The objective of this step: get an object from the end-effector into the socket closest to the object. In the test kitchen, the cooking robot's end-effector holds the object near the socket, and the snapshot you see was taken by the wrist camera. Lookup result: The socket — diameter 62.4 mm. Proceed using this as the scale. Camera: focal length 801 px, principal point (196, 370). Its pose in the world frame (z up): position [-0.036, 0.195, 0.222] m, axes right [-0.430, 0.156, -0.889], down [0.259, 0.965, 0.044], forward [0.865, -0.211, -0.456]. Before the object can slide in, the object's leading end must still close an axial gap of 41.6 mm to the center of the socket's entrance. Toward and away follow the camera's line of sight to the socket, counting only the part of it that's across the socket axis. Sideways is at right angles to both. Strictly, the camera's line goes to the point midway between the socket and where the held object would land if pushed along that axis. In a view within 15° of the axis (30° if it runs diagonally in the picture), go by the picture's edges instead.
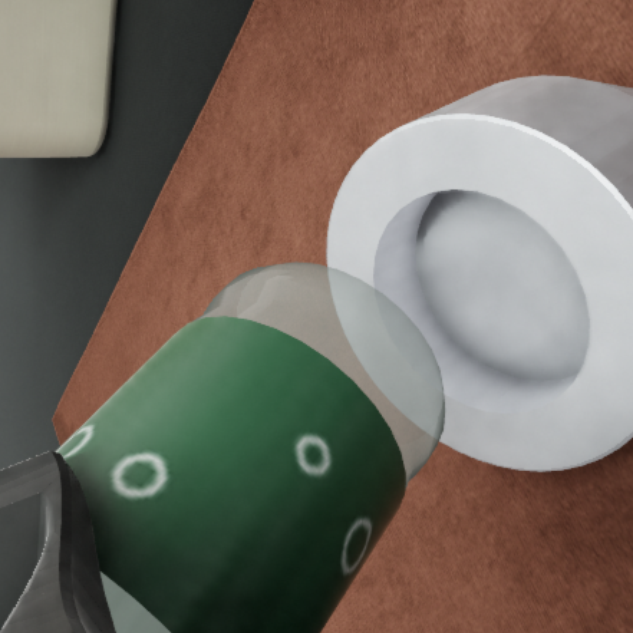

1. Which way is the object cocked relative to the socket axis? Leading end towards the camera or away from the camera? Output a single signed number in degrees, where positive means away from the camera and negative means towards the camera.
1

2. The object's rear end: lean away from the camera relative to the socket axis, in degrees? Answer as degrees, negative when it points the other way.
-1

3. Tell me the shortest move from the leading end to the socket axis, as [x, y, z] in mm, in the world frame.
[-7.9, 6.5, -2.9]

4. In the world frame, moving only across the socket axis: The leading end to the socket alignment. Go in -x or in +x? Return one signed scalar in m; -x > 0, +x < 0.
0.0079

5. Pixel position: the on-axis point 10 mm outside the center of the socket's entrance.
(447, 322)

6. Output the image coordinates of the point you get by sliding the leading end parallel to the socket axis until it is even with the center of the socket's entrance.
(435, 293)

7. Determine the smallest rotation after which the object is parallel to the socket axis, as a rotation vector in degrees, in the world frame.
[14, 3, -1]

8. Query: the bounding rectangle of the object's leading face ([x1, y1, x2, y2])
[234, 259, 446, 449]

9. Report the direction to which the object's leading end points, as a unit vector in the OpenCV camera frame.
[0.58, -0.61, 0.53]

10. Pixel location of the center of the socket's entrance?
(470, 306)

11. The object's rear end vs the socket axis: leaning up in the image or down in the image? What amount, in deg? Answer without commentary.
down, 14°

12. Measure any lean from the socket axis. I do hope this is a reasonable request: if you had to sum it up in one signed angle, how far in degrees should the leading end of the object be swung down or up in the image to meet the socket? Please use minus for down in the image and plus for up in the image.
-14°

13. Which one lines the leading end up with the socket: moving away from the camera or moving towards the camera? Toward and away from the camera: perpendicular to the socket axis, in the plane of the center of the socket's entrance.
towards

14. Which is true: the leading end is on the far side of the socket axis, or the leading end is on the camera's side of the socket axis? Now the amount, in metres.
far side, 0.0070 m

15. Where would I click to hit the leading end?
(332, 360)

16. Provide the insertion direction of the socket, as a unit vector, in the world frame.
[0.00, -0.41, -0.91]

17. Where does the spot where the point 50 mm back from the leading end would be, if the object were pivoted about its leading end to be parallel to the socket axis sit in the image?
(176, 462)
